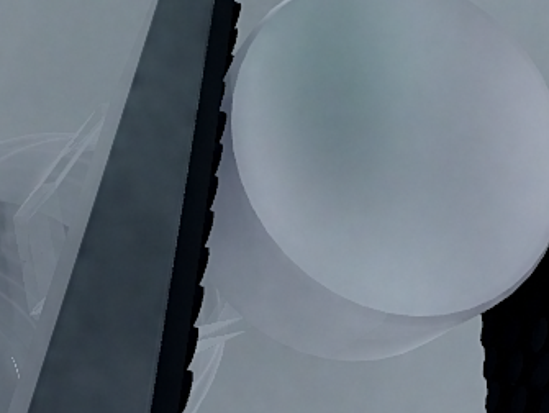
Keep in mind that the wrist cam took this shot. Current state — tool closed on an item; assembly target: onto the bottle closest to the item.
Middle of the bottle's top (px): (173,216)
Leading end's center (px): (337,196)
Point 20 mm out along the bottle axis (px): (236,167)
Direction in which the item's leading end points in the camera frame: [-0.34, 0.42, 0.84]
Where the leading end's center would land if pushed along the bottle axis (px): (291,224)

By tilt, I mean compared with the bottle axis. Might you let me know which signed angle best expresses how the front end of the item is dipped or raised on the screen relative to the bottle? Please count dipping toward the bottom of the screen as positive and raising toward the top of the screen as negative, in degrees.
+3°

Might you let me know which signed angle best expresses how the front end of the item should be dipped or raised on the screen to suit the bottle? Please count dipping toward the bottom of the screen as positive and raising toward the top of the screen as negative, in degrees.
-3°

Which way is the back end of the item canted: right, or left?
It's canted left.

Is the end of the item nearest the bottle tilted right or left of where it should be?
right
